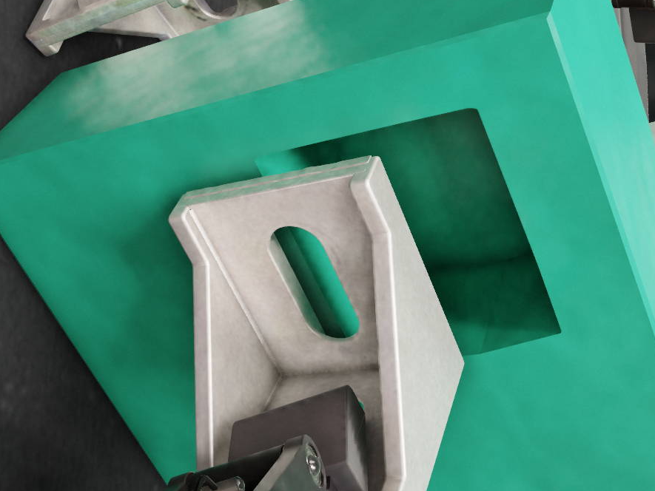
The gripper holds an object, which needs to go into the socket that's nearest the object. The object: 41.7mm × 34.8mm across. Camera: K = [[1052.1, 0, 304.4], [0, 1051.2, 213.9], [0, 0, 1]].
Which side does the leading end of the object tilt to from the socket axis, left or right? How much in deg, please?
Right, 1°
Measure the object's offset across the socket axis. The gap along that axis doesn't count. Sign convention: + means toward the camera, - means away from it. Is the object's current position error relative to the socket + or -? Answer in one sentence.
The error is -.
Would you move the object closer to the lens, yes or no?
Yes
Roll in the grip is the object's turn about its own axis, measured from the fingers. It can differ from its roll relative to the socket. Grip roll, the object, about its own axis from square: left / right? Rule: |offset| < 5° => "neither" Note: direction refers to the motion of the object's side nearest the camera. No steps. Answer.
neither
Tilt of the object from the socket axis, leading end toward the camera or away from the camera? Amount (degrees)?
Toward, 1°
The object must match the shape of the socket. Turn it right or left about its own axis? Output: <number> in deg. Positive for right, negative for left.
0
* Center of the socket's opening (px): [411, 251]
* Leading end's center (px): [331, 272]
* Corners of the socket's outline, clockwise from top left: [252, 157], [475, 105], [569, 343], [360, 367]
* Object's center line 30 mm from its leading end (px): [262, 405]
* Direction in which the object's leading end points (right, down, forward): [0.33, -0.57, 0.75]
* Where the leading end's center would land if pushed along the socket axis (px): [333, 269]
